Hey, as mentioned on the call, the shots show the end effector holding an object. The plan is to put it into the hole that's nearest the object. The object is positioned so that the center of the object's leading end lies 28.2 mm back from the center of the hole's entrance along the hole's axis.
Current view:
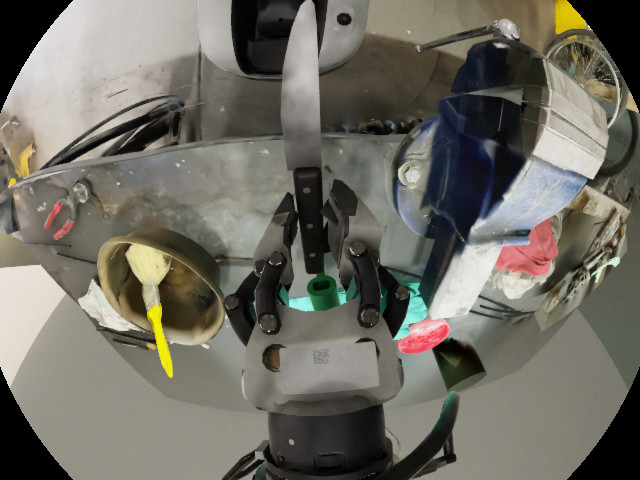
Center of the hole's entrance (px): [321, 285]
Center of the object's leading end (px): [315, 270]
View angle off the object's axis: 34.2°
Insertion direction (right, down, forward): [0.20, 0.82, 0.54]
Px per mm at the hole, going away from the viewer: 0.7
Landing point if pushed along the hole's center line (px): [321, 291]

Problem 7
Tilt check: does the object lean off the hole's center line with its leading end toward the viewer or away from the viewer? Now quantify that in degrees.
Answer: Away, 16.7°

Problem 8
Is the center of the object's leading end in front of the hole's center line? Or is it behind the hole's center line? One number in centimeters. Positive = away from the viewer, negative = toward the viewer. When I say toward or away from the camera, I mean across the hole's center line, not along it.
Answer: -0.84

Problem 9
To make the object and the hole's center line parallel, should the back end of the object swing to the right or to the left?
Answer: Left

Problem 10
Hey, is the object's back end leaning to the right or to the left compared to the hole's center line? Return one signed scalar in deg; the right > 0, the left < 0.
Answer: 6.2
